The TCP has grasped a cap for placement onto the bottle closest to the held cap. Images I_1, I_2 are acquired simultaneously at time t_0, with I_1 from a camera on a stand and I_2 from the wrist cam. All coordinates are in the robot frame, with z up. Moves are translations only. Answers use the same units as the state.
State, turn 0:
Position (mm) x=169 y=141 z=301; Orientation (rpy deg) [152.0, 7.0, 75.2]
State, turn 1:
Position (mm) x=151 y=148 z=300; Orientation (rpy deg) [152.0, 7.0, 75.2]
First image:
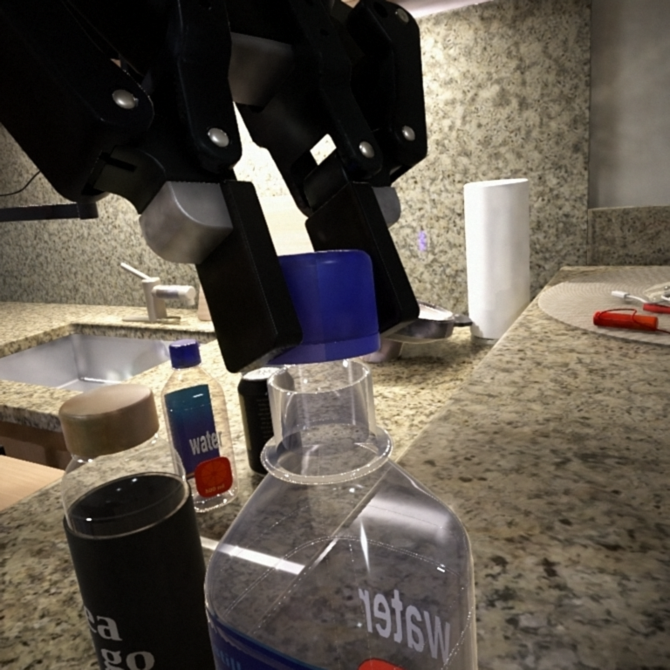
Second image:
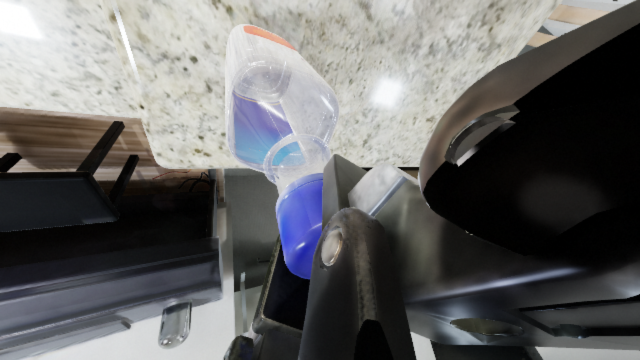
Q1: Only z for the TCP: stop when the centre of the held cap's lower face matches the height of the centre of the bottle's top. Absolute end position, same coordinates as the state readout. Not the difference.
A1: x=151 y=148 z=295
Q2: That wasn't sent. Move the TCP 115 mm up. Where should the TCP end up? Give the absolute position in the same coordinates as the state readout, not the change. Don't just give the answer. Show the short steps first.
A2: Now at x=151 y=148 z=300
Move by x=0 y=0 z=115
x: 151 + 0 = 151
y: 148 + 0 = 148
z: 300 + 115 = 415
=> x=151 y=148 z=415
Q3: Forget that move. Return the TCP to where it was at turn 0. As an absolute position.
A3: x=169 y=141 z=301
